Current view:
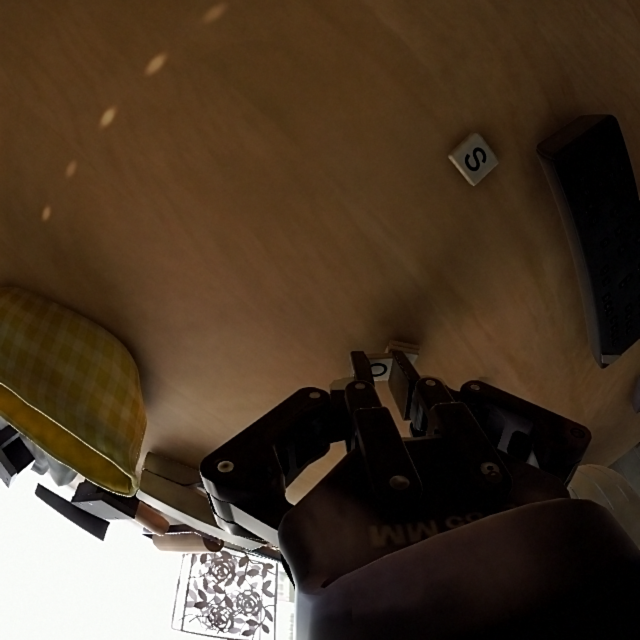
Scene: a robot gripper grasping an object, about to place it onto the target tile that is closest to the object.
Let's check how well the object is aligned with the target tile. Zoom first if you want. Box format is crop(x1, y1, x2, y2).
crop(280, 280, 450, 450)
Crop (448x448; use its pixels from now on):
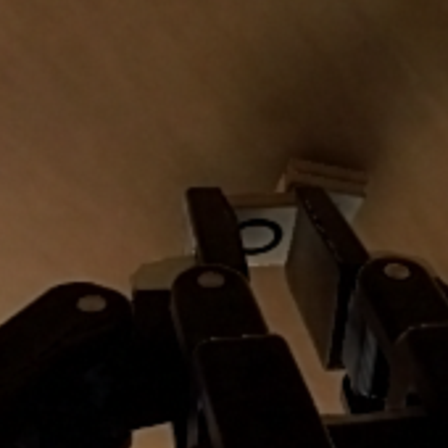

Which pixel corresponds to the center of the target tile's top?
[313, 221]

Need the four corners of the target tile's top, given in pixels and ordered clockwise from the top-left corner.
[289, 180], [370, 195], [334, 259], [257, 247]

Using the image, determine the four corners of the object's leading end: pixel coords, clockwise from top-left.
[211, 191], [303, 189], [288, 251], [202, 253]

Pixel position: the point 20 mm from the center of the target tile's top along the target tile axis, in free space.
[334, 288]

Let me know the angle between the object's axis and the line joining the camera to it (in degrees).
48

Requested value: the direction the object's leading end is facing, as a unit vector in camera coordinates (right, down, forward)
[-0.02, -0.63, 0.78]

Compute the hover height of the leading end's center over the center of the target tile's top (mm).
2.7

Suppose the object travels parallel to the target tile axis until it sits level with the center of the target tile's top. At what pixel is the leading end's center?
[249, 214]

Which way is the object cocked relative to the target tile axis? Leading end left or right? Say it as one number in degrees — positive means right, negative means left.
+2

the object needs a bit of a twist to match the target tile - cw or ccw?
cw

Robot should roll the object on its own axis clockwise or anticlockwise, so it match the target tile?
clockwise

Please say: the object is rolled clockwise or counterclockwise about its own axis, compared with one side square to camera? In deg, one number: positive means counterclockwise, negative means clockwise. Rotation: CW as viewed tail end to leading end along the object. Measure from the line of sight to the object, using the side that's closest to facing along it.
-15

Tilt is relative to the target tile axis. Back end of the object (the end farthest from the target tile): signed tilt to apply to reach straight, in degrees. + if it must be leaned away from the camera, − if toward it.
-5°

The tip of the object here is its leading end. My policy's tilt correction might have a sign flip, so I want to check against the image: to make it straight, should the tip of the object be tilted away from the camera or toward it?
The tip should be tilted away from the camera.

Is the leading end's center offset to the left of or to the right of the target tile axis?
left

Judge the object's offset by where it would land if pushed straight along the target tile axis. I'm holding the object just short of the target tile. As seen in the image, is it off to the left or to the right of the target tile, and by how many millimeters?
To the left, 12.6 mm

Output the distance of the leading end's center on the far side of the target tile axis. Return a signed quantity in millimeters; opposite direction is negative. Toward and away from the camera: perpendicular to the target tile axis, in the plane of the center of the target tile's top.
-7.2

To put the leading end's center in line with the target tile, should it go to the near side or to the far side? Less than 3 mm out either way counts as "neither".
far side
